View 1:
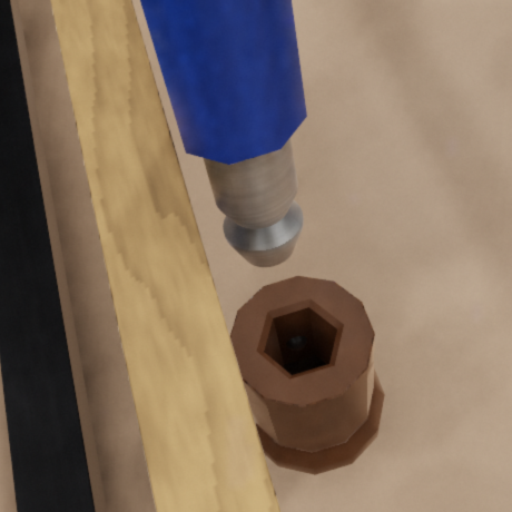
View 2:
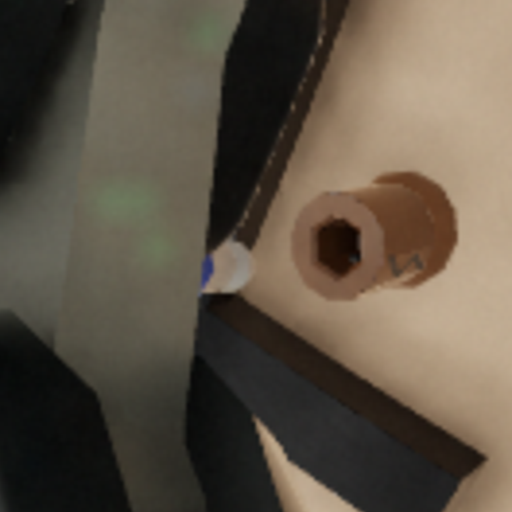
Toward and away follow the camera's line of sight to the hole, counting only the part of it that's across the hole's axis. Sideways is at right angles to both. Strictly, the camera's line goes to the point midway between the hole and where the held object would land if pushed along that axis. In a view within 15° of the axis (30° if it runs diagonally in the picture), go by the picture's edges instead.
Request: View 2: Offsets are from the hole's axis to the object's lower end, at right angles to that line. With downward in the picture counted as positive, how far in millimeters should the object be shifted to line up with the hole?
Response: +2 mm

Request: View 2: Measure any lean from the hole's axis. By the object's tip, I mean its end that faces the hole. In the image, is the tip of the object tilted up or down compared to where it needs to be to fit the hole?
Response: down

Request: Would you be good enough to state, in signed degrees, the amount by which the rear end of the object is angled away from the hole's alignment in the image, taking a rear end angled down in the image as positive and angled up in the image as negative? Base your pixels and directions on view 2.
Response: -9°

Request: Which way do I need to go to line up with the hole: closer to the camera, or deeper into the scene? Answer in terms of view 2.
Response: Closer to the camera.

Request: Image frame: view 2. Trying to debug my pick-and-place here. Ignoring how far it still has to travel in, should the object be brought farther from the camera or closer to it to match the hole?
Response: Closer

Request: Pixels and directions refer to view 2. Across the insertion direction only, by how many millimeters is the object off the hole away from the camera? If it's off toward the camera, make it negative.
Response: +4 mm

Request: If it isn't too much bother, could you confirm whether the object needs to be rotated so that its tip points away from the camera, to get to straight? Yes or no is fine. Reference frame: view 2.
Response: No
